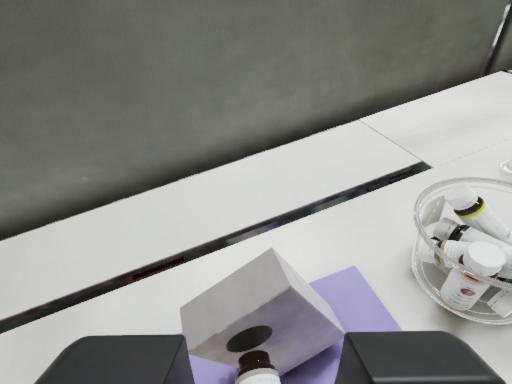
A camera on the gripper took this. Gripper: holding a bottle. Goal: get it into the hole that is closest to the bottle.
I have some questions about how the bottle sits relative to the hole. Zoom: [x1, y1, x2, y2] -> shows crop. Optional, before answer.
[190, 284, 290, 384]
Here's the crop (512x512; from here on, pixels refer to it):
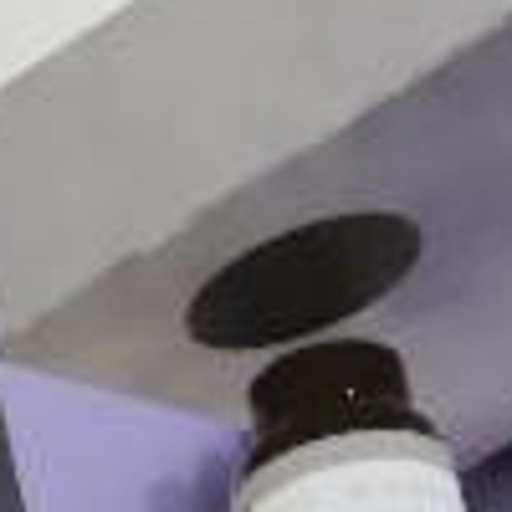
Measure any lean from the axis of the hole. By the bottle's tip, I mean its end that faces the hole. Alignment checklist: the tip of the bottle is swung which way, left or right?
right
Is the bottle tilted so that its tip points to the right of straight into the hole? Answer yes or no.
yes
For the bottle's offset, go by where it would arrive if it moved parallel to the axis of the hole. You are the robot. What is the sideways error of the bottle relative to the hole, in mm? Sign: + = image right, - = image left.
-1.2 mm
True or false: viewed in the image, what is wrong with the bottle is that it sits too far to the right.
False
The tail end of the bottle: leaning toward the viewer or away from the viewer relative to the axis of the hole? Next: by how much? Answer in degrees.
Toward, 7 deg
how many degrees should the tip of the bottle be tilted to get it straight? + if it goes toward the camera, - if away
+7°
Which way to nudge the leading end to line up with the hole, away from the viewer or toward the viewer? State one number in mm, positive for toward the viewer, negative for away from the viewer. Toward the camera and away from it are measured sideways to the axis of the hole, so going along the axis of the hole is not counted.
7.4
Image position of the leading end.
(326, 384)
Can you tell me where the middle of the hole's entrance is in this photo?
(306, 283)
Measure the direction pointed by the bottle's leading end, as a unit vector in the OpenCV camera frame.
[-0.18, -0.52, 0.83]
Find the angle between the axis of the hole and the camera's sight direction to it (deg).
68 deg
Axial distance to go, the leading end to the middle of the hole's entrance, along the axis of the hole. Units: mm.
8.1 mm
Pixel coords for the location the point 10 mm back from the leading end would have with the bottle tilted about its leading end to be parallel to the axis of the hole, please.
(354, 480)
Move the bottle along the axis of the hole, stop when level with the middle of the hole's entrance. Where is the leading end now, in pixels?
(304, 312)
